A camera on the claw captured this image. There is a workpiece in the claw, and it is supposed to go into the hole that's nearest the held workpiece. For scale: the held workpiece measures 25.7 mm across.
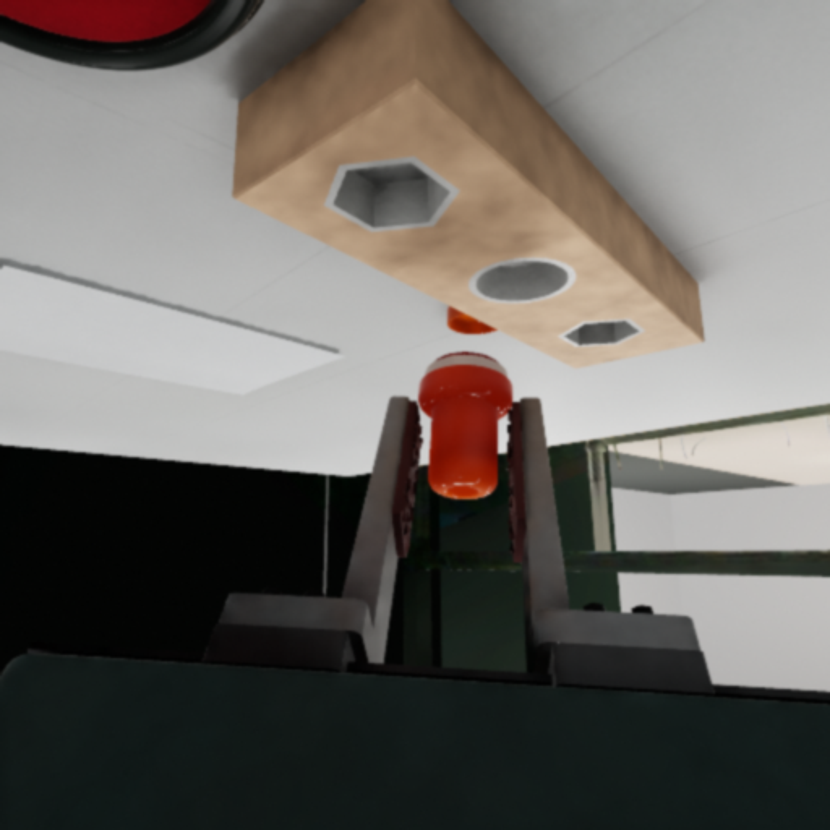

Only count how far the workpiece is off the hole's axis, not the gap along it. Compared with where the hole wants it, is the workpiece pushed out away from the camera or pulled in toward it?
Pulled in

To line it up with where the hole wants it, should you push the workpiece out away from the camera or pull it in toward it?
Push out

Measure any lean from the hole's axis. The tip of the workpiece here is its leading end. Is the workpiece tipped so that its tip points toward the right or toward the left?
Its tip points toward the right.

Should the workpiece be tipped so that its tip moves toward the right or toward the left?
Its tip should move toward the left.

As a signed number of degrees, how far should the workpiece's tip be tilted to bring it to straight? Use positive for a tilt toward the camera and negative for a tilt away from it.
+13°

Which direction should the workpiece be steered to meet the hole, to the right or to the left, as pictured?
It should be steered to the right.

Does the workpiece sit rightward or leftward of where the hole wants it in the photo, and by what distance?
Leftward, 16.5 mm
